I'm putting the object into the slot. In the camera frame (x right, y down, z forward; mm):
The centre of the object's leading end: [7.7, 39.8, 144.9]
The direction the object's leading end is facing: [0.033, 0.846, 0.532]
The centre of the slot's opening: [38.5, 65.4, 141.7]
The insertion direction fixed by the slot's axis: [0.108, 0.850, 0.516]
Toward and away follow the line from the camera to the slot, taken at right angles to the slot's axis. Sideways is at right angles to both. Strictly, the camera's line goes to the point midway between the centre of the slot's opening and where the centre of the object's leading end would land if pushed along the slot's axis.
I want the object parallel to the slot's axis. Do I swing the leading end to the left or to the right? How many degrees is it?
4 degrees right
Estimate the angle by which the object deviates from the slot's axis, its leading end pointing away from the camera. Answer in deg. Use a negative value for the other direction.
0
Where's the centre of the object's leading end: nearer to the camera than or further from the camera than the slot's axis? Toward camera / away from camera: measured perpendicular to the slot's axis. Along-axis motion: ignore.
Further
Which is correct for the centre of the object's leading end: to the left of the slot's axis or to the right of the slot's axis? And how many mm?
30 mm left
